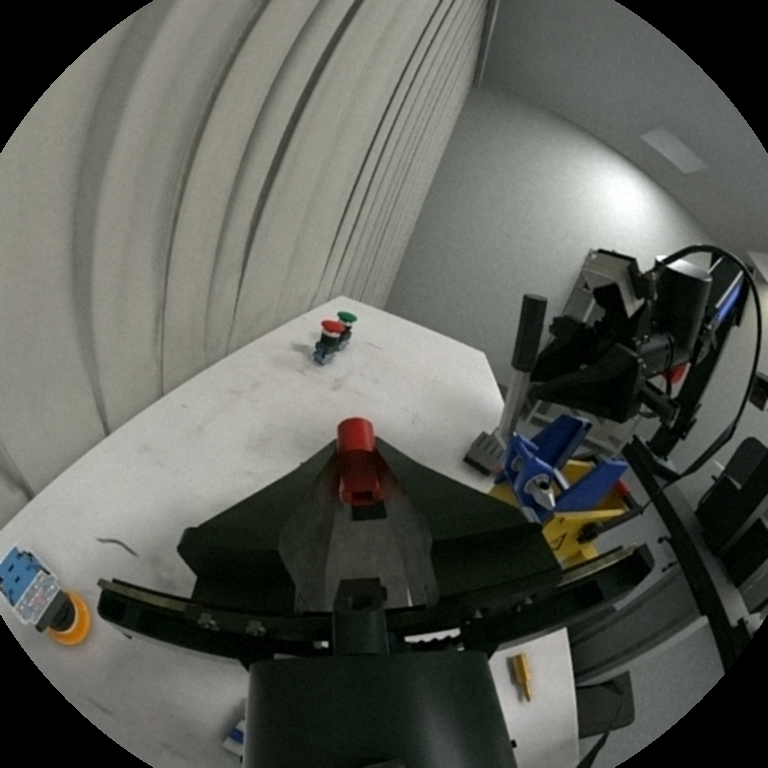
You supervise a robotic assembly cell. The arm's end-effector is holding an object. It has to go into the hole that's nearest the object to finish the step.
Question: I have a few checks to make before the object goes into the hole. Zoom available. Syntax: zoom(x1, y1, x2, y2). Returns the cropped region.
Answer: zoom(280, 420, 410, 550)
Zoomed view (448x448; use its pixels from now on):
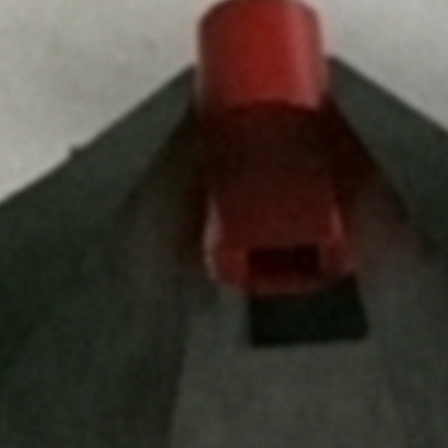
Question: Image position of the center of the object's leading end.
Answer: (282, 250)
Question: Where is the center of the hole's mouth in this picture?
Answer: (291, 290)
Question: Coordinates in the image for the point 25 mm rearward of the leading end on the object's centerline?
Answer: (273, 179)
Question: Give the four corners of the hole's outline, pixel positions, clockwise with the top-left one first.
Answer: (215, 241), (361, 229), (371, 339), (220, 351)
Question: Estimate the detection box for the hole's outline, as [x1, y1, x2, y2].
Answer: [215, 229, 371, 351]
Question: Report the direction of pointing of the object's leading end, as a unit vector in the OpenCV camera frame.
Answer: [-0.01, 0.70, 0.72]
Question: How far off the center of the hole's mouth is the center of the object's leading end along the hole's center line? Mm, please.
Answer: Can't tell exactly from nearly end-on: probably 0 to 19 mm. A side view would help.
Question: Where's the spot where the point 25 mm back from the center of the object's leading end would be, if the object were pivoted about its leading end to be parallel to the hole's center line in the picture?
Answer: (254, 216)
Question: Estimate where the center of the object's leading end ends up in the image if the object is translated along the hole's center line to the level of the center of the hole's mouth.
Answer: (287, 256)
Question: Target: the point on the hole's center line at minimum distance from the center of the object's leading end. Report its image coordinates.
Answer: (286, 285)
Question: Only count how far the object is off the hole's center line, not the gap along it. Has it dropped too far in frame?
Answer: No
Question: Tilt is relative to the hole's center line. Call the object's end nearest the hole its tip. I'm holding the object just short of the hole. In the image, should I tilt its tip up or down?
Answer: Up
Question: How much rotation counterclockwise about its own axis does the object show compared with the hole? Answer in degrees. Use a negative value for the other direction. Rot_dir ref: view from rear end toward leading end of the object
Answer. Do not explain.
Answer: 2
